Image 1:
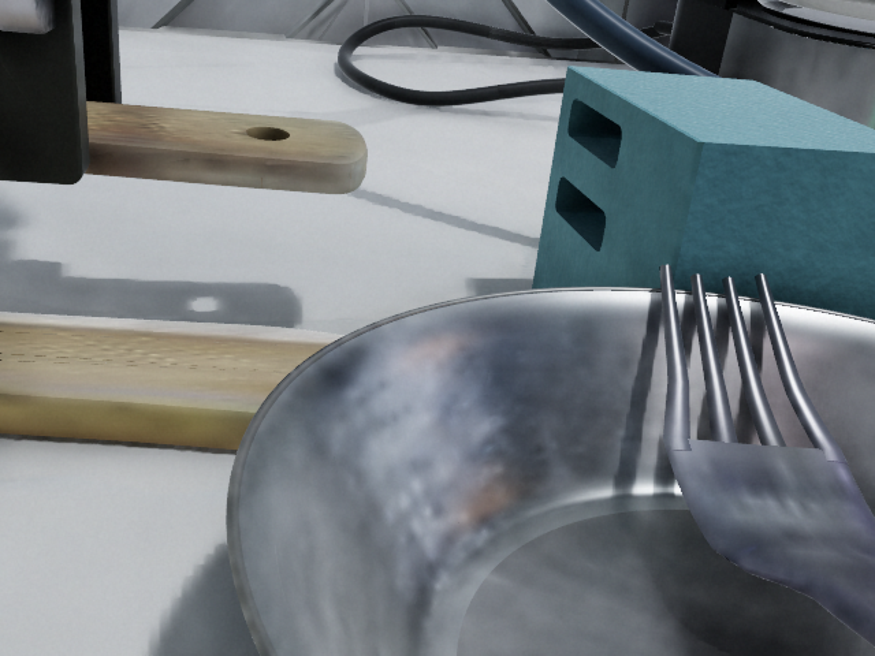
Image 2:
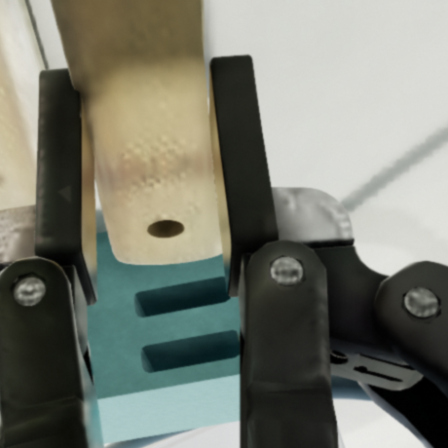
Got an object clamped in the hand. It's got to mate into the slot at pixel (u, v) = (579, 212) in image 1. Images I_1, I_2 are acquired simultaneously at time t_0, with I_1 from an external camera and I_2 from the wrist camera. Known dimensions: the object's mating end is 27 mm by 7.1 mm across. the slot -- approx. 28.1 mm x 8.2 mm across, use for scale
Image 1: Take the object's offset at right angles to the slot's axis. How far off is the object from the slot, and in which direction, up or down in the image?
9 mm up
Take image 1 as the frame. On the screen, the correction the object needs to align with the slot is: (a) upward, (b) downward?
(b) downward
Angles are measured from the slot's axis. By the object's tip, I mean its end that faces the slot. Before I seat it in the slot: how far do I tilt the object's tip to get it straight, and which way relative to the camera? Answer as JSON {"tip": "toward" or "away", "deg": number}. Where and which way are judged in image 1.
{"tip": "away", "deg": 5}
